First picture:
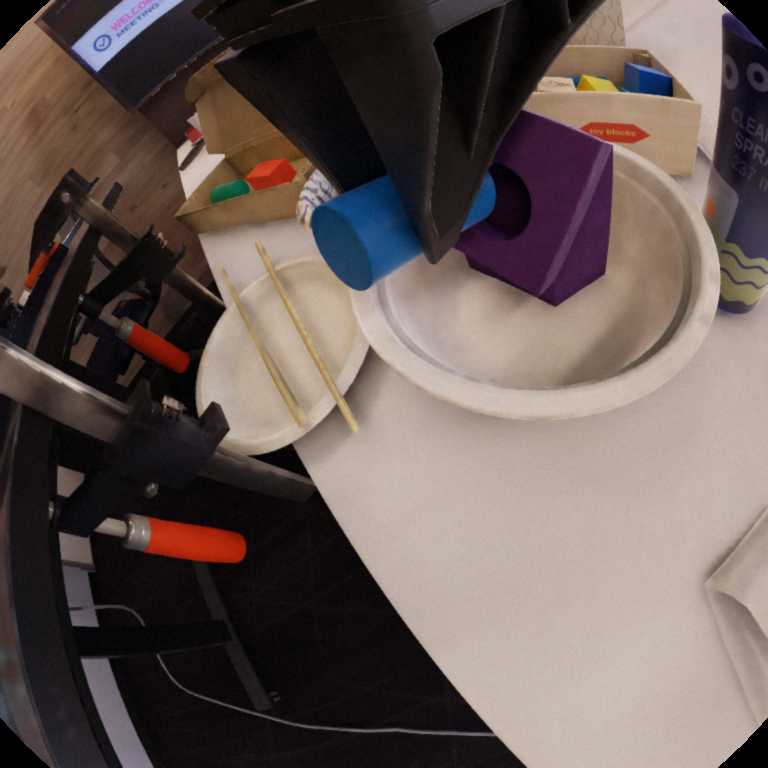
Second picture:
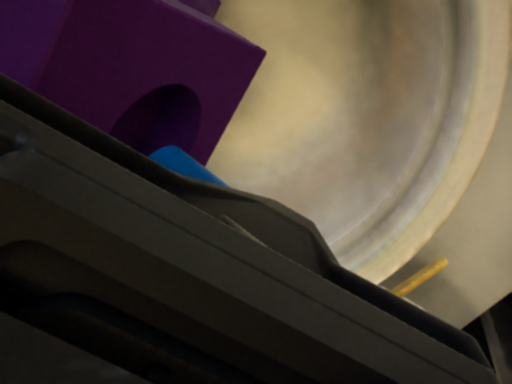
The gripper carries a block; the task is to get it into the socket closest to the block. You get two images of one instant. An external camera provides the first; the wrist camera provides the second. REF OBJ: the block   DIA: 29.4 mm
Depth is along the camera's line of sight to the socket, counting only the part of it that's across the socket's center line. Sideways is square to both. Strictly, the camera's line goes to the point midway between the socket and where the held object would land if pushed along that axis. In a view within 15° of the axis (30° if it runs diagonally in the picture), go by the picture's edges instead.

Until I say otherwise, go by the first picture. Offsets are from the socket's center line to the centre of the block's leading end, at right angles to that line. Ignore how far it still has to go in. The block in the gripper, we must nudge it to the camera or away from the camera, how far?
To the camera, 7 mm.

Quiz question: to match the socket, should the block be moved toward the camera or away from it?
Toward it

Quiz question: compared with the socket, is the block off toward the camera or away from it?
Away from it

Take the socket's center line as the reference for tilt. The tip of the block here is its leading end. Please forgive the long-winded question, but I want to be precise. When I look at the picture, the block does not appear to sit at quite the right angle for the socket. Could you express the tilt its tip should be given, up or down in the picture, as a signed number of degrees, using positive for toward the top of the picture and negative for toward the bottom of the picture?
-7.2°

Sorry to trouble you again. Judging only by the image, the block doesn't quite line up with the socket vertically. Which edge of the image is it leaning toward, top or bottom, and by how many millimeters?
Top, 9 mm

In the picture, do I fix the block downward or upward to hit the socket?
Fix it downward in the picture.

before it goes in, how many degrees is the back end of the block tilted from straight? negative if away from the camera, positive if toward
-10.4°
